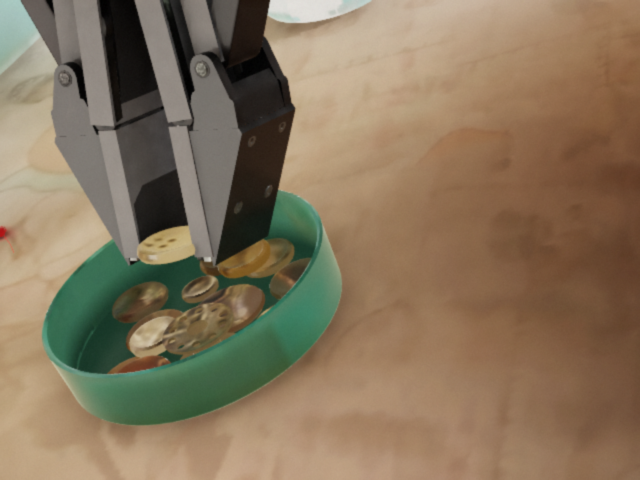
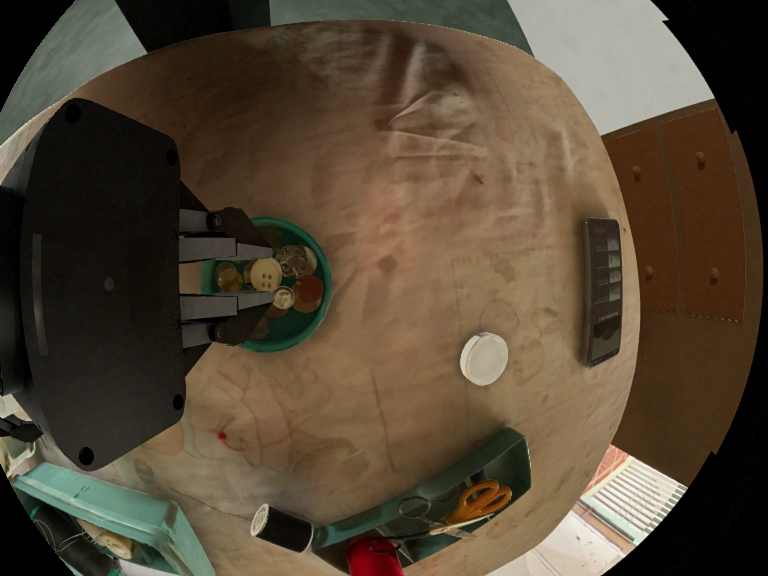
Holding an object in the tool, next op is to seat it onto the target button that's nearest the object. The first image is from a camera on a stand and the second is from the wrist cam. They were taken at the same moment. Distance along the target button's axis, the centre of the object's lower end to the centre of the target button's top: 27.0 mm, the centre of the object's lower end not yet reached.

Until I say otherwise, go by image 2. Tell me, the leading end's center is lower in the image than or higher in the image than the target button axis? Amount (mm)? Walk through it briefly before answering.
Leading end at (267, 275), target button at (259, 275)
Gap along the axis ≈ 27.0 mm
Pushed straight on, it lands at (273, 274)
Its miss has a component of 0.7 px toward the top of the picture
Scale that way ≈ 1.53 px/mm
Offset = 0.7 / 1.53 = 0.5 mm
Final answer: Higher, 0.5 mm
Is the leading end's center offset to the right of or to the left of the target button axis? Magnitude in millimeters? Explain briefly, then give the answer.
Leading end at (267, 275), target button at (259, 275)
Gap along the axis ≈ 27.0 mm
Pushed straight on, it lands at (273, 274)
Its miss has a component of 13.4 px to the right
Scale that way ≈ 1.47 px/mm
Offset = 13.4 / 1.47 = 9.1 mm
Final answer: Right, 9.1 mm
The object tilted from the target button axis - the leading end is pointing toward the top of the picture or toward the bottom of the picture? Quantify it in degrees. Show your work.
Leading end at (267, 275)
10 mm back along its center line: (260, 275)
If it were straight, that would be at (264, 275)
The difference has a component of 0.2 px toward the top of the picture
At about 1.89 px/mm, that's 0.2 / 1.89 = 0.1 mm
Its tail end leans asin(0.1 / 10) = 1° that way, so its leading end points toward the bottom of the picture
Final answer: Down, 1 degree
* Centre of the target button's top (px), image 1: (225, 307)
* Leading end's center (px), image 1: (174, 252)
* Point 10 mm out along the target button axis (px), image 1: (212, 280)
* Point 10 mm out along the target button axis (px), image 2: (257, 275)
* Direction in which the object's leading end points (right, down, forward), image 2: [-0.05, -0.05, 1.00]
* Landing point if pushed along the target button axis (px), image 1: (211, 328)
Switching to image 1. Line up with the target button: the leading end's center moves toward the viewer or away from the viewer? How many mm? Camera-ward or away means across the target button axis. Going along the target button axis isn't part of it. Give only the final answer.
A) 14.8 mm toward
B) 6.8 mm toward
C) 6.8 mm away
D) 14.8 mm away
C
